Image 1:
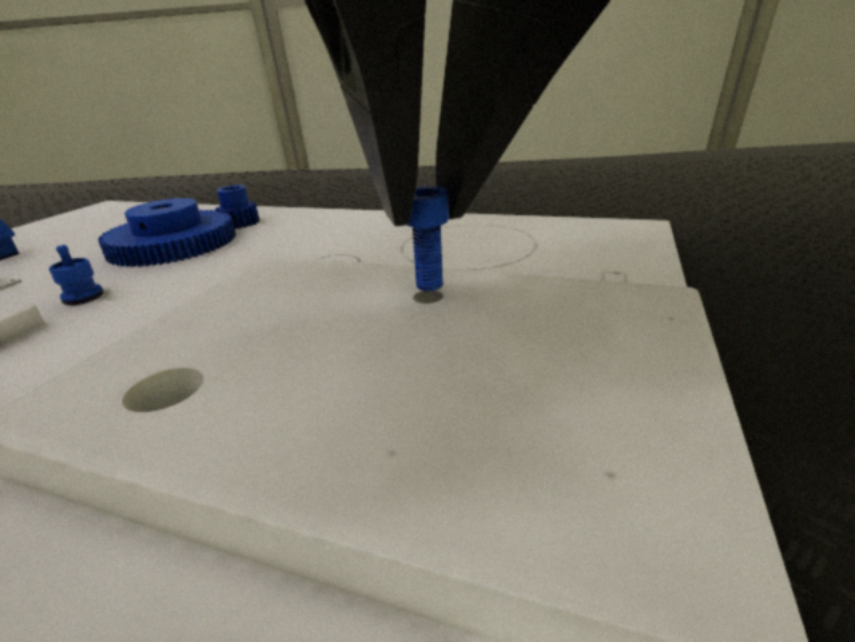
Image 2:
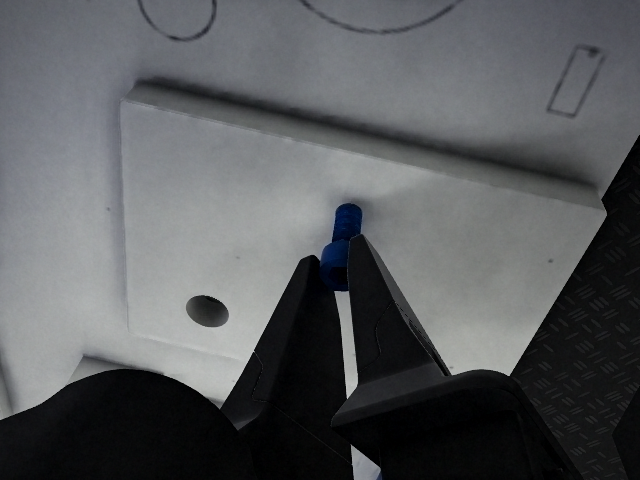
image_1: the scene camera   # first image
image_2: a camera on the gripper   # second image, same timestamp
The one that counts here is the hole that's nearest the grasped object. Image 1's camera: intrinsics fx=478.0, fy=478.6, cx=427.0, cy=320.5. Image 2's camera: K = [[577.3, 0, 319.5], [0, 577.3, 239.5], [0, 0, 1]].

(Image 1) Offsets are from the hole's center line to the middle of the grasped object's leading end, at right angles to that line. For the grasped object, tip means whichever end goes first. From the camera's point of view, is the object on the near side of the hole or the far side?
The far side.
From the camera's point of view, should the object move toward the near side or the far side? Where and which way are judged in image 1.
Toward the near side.
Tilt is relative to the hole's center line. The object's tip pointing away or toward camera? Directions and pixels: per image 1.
away
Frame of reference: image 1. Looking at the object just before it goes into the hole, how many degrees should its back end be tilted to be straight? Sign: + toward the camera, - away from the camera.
-3.5°
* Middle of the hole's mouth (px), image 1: (428, 296)
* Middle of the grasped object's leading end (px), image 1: (429, 284)
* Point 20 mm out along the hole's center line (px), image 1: (423, 232)
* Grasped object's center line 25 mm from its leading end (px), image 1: (425, 204)
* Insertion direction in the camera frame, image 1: [0.06, 0.88, 0.47]
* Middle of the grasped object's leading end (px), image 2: (349, 213)
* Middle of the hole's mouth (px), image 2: (349, 215)
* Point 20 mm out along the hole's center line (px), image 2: (342, 253)
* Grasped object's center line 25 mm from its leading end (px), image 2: (342, 267)
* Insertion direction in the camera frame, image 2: [0.14, -0.60, 0.79]
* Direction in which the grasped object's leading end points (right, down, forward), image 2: [0.12, -0.65, 0.75]
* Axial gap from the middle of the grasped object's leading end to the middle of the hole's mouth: 3 mm
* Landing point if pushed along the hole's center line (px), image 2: (350, 209)
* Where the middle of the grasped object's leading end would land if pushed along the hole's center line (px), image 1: (430, 292)
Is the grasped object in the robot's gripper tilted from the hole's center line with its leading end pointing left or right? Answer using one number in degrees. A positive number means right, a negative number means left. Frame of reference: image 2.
-1.7
